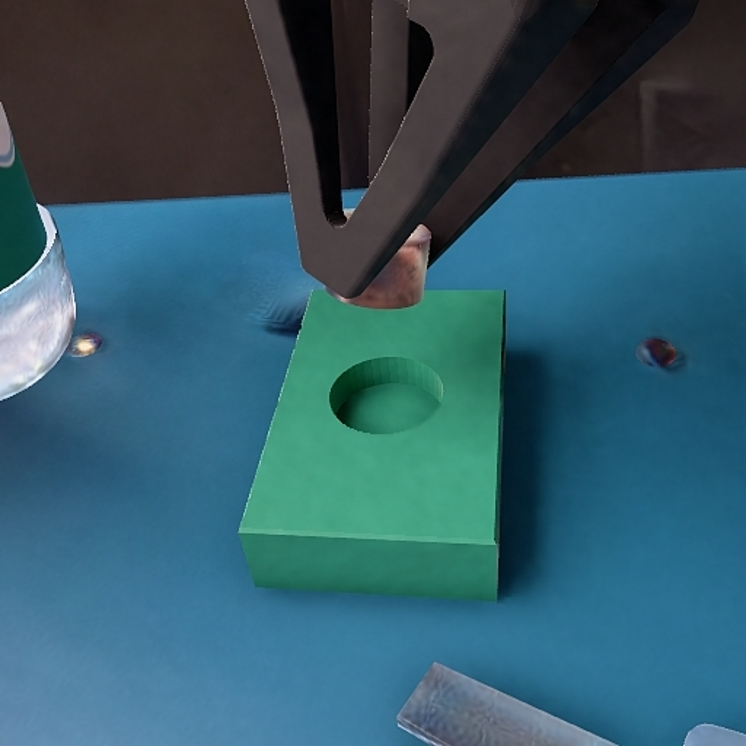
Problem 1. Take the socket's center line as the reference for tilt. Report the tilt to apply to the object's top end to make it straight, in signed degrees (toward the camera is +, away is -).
+16°

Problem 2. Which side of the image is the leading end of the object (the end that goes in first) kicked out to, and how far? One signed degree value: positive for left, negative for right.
13°

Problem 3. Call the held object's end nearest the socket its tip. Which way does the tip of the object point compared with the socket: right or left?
Left
